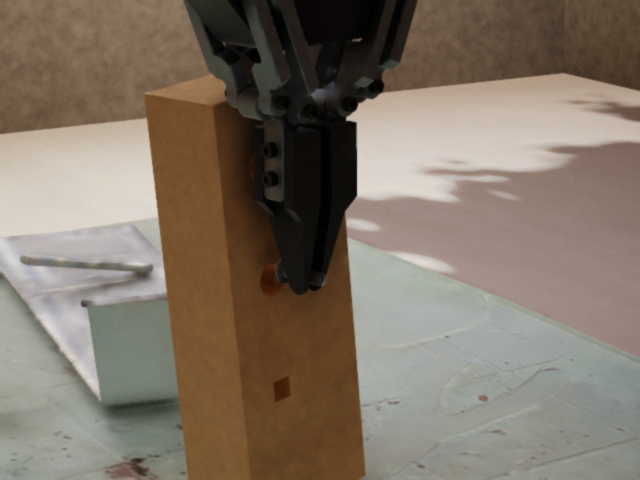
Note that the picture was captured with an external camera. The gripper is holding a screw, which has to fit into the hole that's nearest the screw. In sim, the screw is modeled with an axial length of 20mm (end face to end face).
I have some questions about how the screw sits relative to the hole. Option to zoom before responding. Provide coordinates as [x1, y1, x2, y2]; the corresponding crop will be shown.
[240, 200, 350, 310]
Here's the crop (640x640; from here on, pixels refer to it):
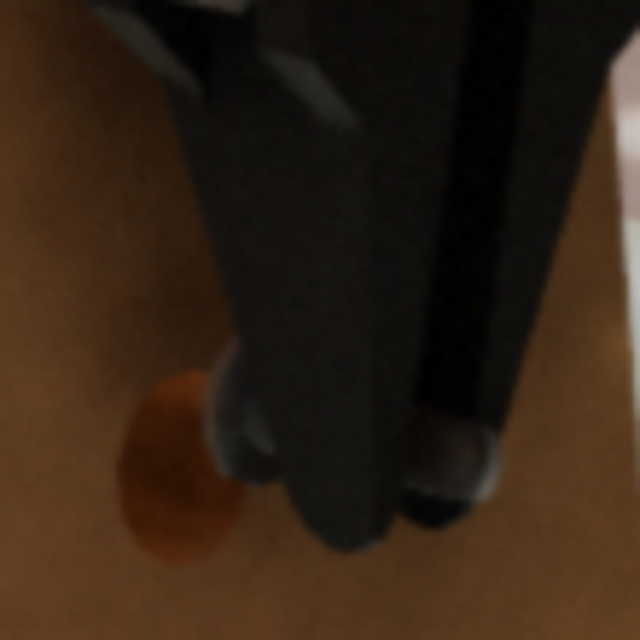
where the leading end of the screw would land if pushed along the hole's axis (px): x=180, y=387
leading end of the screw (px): x=237, y=402
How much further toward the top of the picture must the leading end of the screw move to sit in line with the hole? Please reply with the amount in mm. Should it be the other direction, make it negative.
-4.7
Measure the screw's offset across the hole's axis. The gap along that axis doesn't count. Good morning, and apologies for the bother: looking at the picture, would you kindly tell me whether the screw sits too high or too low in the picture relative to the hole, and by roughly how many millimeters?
Too high, by 4.7 mm
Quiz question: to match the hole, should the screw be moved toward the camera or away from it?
Away from it
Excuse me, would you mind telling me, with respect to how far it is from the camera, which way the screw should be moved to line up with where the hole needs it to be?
Farther from the camera
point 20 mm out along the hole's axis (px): x=413, y=529
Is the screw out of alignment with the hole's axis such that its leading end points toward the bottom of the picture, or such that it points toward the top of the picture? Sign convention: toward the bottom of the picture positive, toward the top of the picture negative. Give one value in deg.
0.0
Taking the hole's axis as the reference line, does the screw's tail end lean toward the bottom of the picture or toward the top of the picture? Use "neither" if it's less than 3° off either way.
neither
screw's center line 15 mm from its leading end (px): x=408, y=447
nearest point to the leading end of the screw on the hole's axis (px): x=242, y=483
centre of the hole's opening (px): x=185, y=468
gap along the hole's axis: 5.1 mm
